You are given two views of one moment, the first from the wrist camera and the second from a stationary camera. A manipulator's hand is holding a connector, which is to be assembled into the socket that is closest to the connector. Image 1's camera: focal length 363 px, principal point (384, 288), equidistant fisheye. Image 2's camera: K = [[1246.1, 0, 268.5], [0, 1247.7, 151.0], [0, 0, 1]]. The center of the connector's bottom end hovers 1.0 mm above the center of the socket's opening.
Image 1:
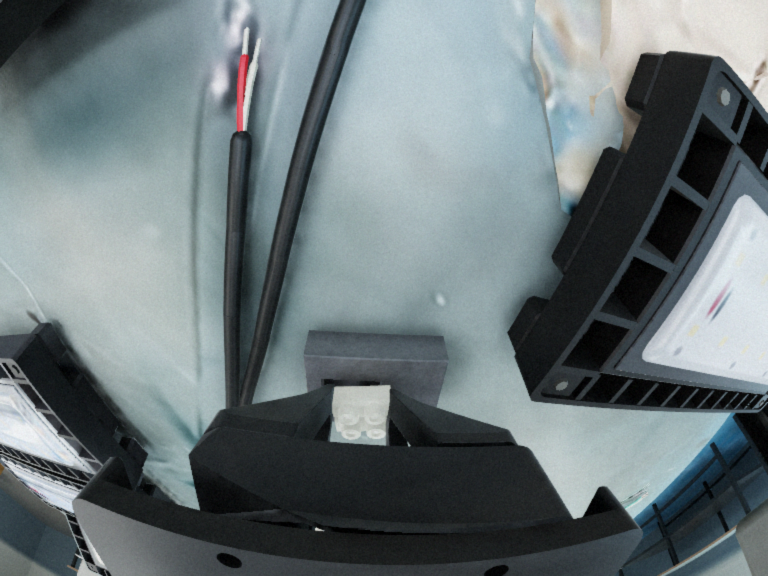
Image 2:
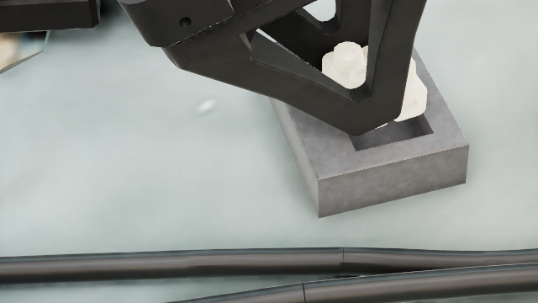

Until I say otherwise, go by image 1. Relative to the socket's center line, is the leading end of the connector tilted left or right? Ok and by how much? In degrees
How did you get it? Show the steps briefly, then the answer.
Leading end at (363, 399)
10 mm back along its center line: (362, 418)
If it were straight, that would be at (362, 418)
The difference has a component of 0.0 px left
At about 2.44 px/mm, that's 0.0 / 2.44 = 0.0 mm
Its back end leans asin(0.0 / 10) = 0° that way
Answer: 0°
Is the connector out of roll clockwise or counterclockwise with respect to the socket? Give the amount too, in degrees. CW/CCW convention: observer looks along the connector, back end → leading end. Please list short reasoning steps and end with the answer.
Across its leading end, its midline runs from (335, 400) to (390, 398)
Matched to the socket, that would run from (335, 398) to (390, 400)
So it's rolled about 6° counterclockwise
Answer: 6° counterclockwise
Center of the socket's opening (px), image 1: (351, 397)
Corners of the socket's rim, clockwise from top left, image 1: (320, 378), (381, 381), (378, 414), (323, 411)
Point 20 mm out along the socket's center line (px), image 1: (348, 435)
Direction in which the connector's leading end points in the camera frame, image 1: [-0.02, -0.55, 0.83]
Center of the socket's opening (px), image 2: (379, 111)
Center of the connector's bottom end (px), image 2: (372, 96)
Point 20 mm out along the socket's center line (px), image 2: (381, 56)
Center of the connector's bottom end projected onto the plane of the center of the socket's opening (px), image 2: (372, 99)
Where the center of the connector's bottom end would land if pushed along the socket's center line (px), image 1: (363, 397)
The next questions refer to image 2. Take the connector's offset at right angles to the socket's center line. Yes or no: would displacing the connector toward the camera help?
Yes
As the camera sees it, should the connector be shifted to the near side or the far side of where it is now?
the near side
